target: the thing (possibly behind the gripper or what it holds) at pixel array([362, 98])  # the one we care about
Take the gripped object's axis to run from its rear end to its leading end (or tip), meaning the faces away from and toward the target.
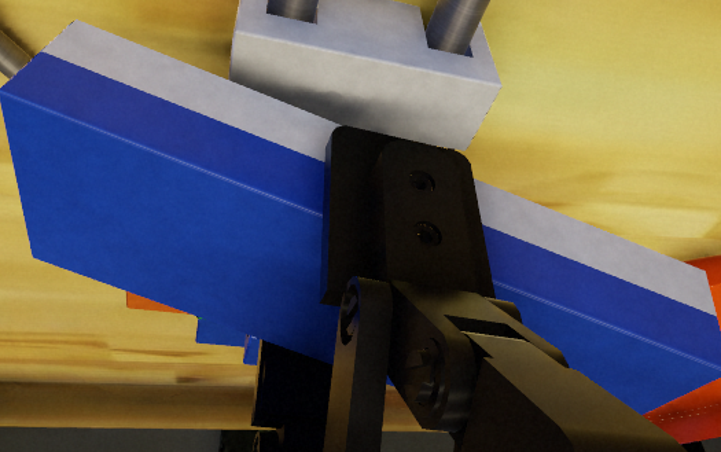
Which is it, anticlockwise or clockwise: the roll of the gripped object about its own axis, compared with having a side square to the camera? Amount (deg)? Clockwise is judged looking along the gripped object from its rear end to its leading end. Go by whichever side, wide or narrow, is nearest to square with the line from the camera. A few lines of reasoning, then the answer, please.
Across its leading end, its midline runs from (81, 112) to (628, 323)
Square to the camera, that would run from (87, 148) to (656, 299)
So it's rolled about 10° clockwise
Final answer: clockwise, 10°
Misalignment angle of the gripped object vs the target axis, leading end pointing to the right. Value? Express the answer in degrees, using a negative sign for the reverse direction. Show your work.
Leading end at (367, 222)
10 mm back along its center line: (360, 251)
If it were straight, that would be at (369, 252)
The difference has a component of 9.4 px to the left
At about 3.85 px/mm, that's 9.4 / 3.85 = 2.4 mm
Its rear end leans asin(2.4 / 10) = 14° that way, so its leading end points to the right
Final answer: 14
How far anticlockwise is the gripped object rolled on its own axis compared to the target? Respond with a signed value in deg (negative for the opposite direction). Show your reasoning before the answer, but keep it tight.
Across its leading end, its midline runs from (81, 112) to (628, 323)
Matched to the target, that would run from (83, 130) to (642, 312)
So it's rolled about 5° clockwise
Final answer: -5
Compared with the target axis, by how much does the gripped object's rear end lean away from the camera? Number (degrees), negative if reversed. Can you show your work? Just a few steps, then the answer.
Leading end at (367, 222)
10 mm back along its center line: (360, 251)
If it were straight, that would be at (369, 252)
The difference has a component of 1.1 px nearer to the camera
At about 2.27 px/mm, that's 1.1 / 2.27 = 0.5 mm
Its rear end leans asin(0.5 / 10) = 3° that way, so its leading end points further from the camera
Final answer: -3
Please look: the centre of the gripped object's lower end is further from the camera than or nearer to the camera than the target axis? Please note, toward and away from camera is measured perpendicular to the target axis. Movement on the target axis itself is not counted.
further
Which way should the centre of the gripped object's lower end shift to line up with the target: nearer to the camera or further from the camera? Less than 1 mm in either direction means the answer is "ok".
nearer
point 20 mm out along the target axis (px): (365, 145)
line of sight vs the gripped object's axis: 50°
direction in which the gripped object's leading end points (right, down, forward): [0.21, -0.71, 0.67]
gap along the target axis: 35.3 mm
